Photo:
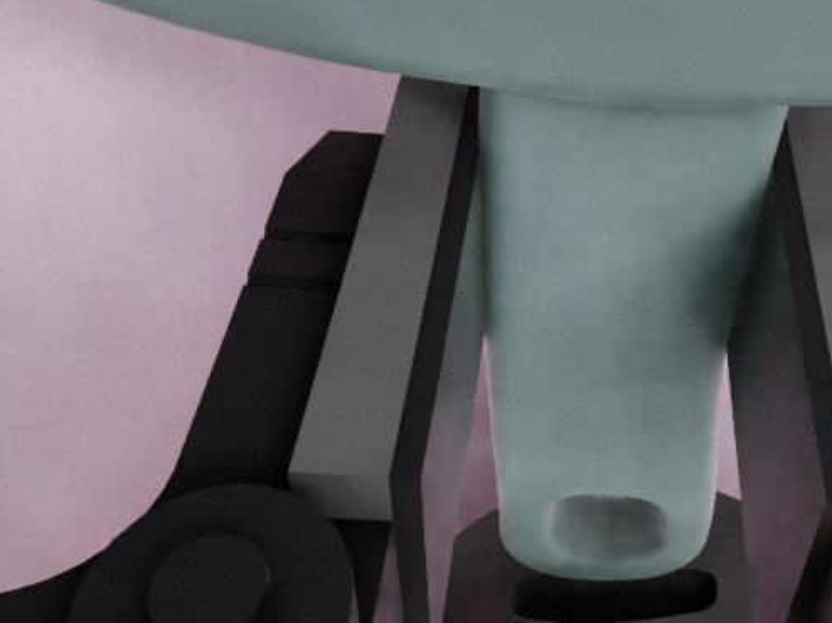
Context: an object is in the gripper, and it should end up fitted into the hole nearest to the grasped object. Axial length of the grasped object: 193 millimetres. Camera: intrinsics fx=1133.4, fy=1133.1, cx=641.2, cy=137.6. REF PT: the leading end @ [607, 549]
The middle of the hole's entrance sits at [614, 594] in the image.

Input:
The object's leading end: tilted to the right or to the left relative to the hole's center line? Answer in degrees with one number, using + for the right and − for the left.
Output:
-1
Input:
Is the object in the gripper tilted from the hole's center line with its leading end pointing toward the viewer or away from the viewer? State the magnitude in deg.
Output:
32 degrees away
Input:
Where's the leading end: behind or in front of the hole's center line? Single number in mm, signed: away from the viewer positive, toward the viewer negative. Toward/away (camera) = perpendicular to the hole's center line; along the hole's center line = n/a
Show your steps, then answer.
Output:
Leading end at [607, 549], hole at [614, 594]
Gap along the axis ≈ 6.5 mm
Pushed straight in, it lands at [609, 597]
Its miss has a component of 2.4 px toward the viewer
Scale that way ≈ 5.79 px/mm
Offset = 2.4 / 5.79 = 0.4 mm
So: -0.4
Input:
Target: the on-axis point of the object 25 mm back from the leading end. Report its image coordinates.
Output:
[607, 447]
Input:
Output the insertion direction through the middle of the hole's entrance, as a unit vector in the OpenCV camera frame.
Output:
[0.04, 0.96, 0.28]
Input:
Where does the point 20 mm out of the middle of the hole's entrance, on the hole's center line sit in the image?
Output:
[605, 442]
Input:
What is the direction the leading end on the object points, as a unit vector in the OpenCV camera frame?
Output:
[-0.02, 0.67, 0.74]
